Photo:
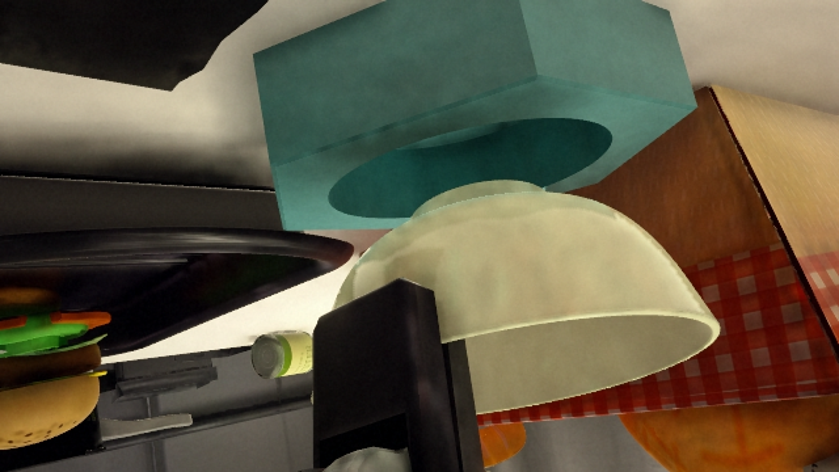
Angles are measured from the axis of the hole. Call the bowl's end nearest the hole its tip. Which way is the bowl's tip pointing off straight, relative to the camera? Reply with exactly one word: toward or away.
away

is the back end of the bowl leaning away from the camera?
no

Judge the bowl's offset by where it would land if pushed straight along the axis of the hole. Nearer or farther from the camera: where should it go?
farther

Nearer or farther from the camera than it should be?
nearer

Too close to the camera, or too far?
Too close.
